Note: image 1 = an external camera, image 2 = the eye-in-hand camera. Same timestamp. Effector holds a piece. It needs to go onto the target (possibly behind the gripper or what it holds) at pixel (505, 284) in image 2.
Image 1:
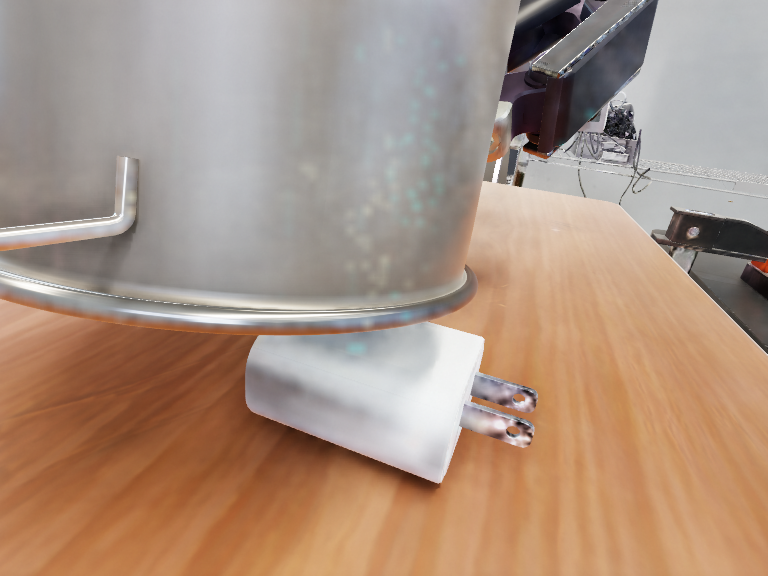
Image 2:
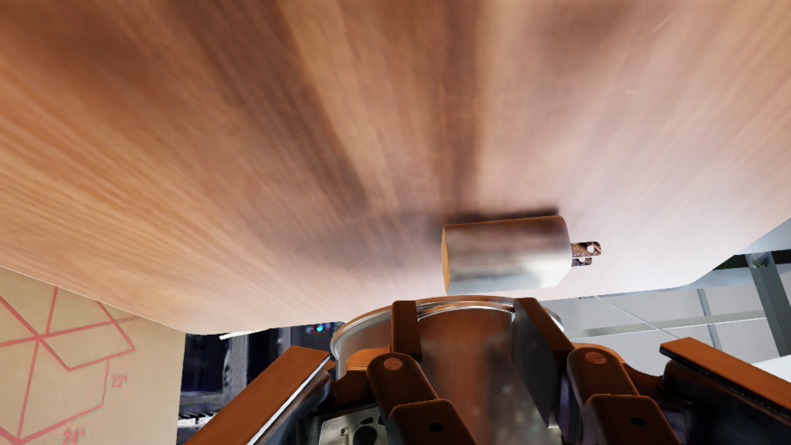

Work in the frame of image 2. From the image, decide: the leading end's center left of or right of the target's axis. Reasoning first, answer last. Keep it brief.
Leading end at (445, 340), target at (505, 284)
Gap along the axis ≈ 18.3 mm
Pushed straight on, it lands at (440, 297)
Its miss has a component of 65.6 px left
Scale that way ≈ 2.39 px/mm
Offset = 65.6 / 2.39 = 27.4 mm
=> left
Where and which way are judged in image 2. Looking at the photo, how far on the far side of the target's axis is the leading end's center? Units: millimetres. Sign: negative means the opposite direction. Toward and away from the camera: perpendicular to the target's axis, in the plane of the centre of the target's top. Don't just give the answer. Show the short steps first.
Image 2: leading end at (445, 340), target at (505, 284)
Image 1: leading end at (251, 250), target at (377, 332)
Let g be the gap along the axis, d the offset away from image 2's camera, and s the offset to the right in image 2
s ≈ -27.4 mm
In image 2 it looks 19.8 mm out along the axis: 0.97 g + 0.25 d + 0.02 s = 19.8
In image 1 it looks 14.0 mm out along the axis: 0.88 g - 0.47 d - 0.1 s = 14.0
Solving: g = 18.3 mm, d = 10.3 mm
=> 10.3
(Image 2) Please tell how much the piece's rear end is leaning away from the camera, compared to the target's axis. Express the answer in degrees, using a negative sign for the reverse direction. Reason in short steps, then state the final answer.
If it were straight, the piece would be seen about 81° from end-on
It's seen about 72° from end-on
Its rear end leans 81 - 72 = 9° closer to the camera, so its leading end points farther from the camera
=> -9
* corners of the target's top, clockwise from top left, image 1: (254, 331), (319, 287), (487, 334), (461, 398)
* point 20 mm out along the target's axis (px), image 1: (387, 253)
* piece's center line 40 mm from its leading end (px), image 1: (267, 45)
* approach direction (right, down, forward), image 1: [-0.12, 0.91, 0.39]
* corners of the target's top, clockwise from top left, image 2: (448, 279), (573, 268), (555, 288), (445, 298)
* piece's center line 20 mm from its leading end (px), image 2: (450, 388)
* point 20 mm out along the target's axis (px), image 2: (513, 333)
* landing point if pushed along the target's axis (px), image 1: (250, 325)
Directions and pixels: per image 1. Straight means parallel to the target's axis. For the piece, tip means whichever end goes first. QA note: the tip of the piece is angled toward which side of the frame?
Left
